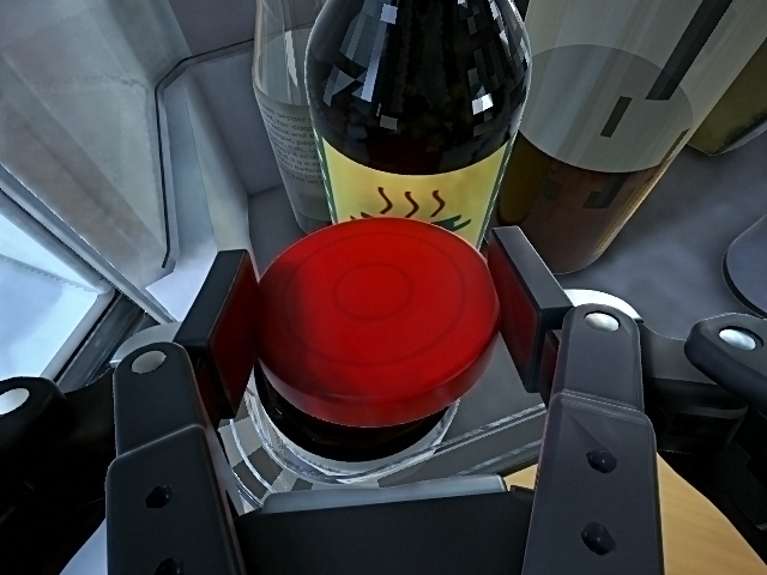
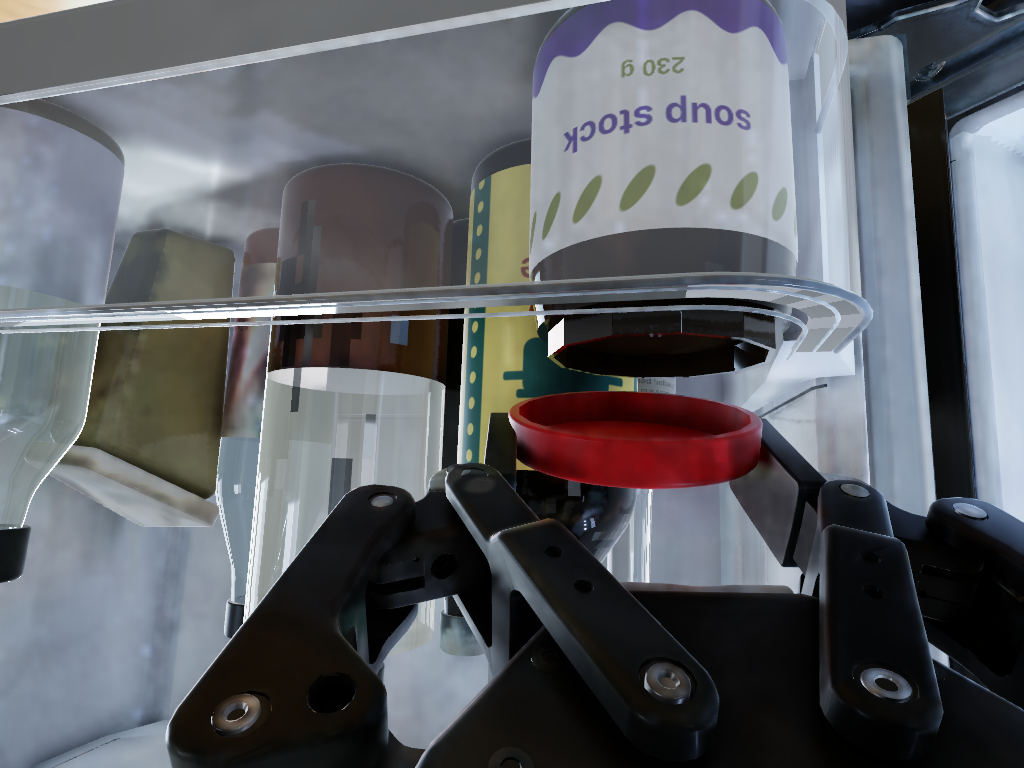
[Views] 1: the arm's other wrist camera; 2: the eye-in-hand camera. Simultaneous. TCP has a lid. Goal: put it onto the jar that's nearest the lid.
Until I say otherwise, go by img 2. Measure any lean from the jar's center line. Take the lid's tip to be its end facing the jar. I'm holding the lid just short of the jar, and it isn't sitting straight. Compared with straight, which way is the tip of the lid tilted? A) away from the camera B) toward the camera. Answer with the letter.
B

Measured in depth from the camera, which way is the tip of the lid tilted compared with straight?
Toward the camera

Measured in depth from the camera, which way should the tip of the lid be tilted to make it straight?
Away from the camera

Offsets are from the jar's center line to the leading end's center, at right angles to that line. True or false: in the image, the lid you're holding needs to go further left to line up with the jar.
False

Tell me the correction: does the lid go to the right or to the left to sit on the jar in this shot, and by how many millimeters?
To the right, 7 millimeters

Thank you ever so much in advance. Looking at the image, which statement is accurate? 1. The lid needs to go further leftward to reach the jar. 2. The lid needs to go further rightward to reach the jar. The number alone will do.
2
